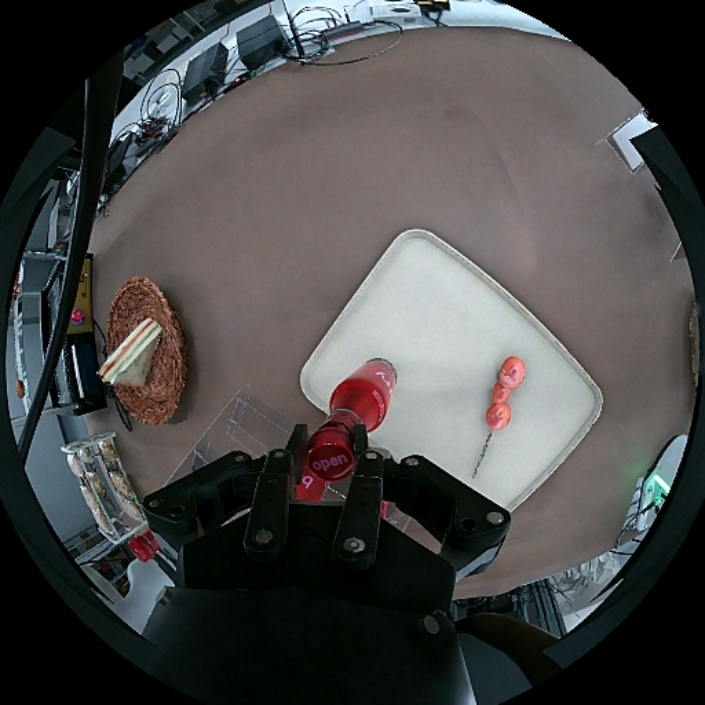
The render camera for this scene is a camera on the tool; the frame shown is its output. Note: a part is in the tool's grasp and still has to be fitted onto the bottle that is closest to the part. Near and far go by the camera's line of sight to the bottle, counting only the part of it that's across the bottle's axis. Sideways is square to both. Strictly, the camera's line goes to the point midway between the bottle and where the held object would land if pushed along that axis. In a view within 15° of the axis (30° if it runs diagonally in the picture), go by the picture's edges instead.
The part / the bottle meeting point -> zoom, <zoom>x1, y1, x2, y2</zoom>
<zoom>240, 390, 380, 530</zoom>
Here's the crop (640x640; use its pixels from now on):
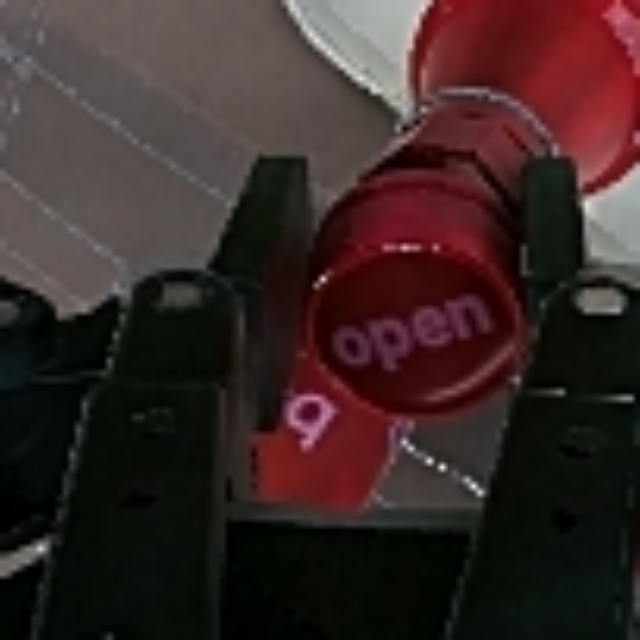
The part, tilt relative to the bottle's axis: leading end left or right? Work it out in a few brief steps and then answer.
Leading end at (420, 266)
10 mm back along its center line: (416, 305)
If it were straight, that would be at (396, 301)
The difference has a component of 19.1 px right
At about 7.92 px/mm, that's 19.1 / 7.92 = 2.4 mm
Its rear end leans asin(2.4 / 10) = 14° that way, so its leading end points left
So: left
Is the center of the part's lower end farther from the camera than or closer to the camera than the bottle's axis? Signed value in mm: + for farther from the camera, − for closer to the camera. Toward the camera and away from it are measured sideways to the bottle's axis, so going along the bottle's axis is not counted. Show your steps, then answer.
Leading end at (420, 266), bottle at (436, 222)
Gap along the axis ≈ 4.3 mm
Pushed straight on, it lands at (429, 252)
Its miss has a component of 29.3 px farther from the camera
Scale that way ≈ 6.2 px/mm
Offset = 29.3 / 6.2 = 4.7 mm
So: +4.7
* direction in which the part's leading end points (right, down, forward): [-0.02, -0.16, 0.99]
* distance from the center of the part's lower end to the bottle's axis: 5.0 mm
